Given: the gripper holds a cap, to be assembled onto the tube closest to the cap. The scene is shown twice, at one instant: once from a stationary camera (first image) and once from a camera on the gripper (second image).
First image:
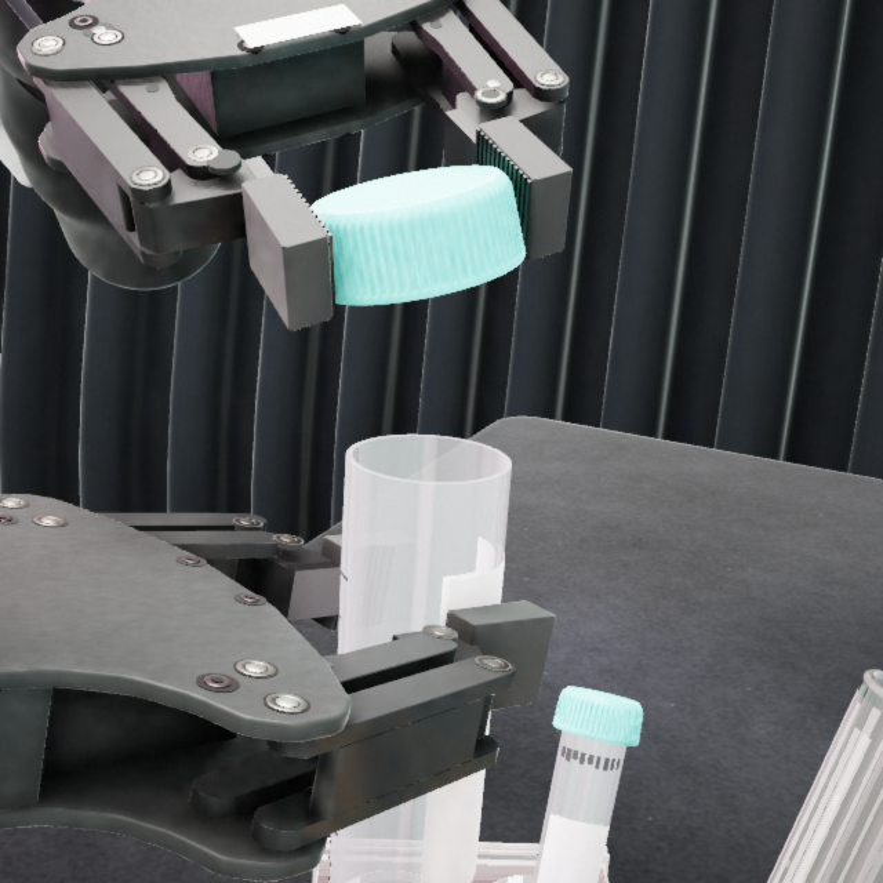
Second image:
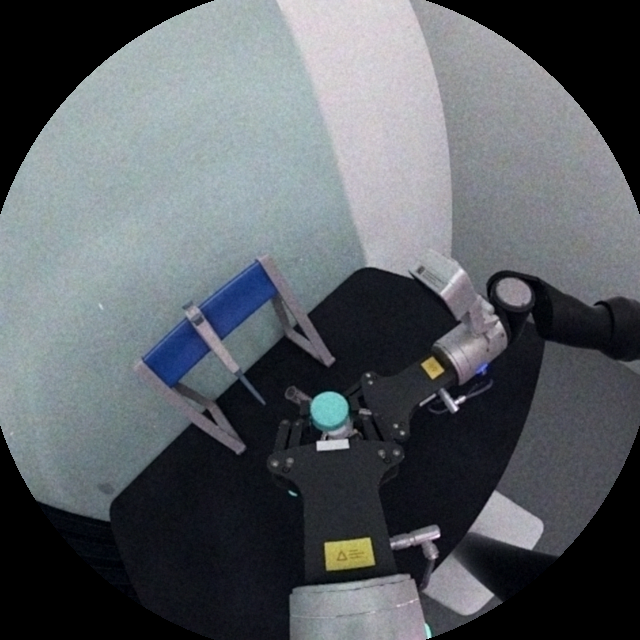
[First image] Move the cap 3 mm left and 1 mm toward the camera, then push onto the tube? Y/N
No. That move goes the wrong way. Swing the cap's top 14° right and 4° away from the camera, pivoting on its bottom. Move the cap 3 mm right and 1 mm toward the camera. Then slide it straight on.

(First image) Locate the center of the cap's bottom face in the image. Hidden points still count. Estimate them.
[421, 272]

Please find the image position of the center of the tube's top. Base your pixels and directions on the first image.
[429, 457]

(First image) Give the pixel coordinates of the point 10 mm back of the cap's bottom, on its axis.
[410, 212]

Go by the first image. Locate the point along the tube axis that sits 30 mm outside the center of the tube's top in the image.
[439, 280]

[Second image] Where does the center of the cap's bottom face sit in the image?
[329, 413]

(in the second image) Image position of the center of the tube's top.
[334, 422]

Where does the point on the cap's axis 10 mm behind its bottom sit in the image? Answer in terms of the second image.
[329, 410]

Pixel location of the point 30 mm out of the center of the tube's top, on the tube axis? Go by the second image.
[326, 412]

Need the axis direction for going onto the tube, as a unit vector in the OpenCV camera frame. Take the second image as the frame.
[0.28, 0.67, 0.68]

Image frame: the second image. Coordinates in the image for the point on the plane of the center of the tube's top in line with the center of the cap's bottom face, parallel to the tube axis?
[336, 424]

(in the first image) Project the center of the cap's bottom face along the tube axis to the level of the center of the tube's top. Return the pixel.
[411, 454]
